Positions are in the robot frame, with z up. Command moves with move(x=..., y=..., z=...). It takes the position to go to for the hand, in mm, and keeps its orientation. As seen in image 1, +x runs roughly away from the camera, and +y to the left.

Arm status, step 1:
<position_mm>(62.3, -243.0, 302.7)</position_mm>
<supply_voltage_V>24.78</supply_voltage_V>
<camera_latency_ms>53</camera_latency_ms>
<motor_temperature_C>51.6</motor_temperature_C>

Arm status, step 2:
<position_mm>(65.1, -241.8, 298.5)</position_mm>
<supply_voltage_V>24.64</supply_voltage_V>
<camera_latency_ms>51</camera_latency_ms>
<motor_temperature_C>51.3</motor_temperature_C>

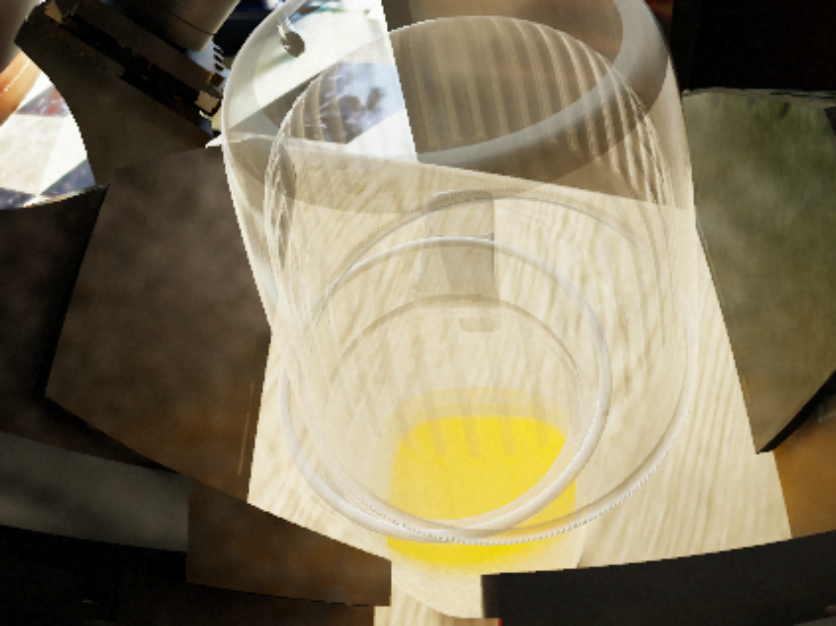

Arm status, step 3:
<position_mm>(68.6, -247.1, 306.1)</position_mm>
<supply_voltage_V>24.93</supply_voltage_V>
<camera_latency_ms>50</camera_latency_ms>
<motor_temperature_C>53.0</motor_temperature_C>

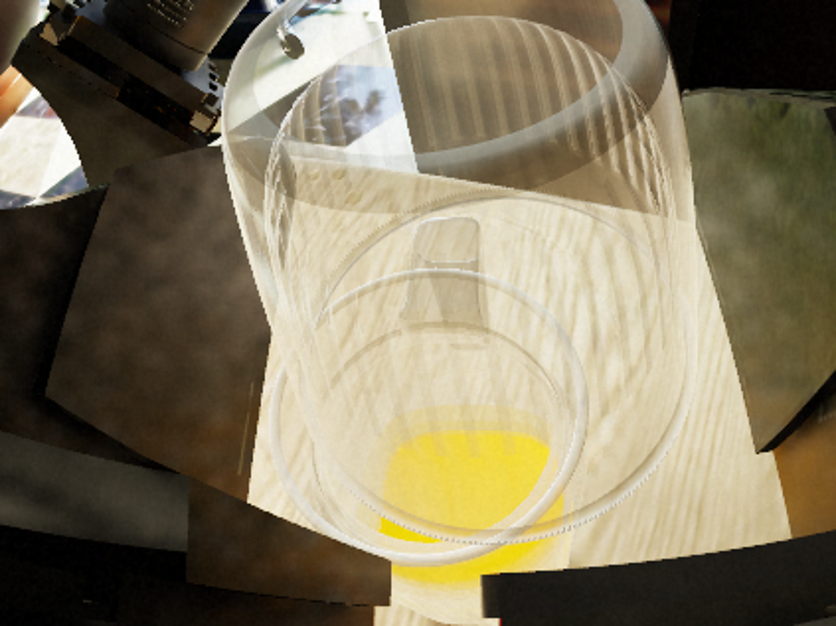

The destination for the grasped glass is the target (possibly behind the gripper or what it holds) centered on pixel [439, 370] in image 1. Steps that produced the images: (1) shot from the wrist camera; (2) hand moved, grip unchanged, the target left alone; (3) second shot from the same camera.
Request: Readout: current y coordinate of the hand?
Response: -247.1 mm
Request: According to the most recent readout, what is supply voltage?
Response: 24.93 V
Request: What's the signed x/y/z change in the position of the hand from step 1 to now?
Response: (6.3, -4.1, 3.4)
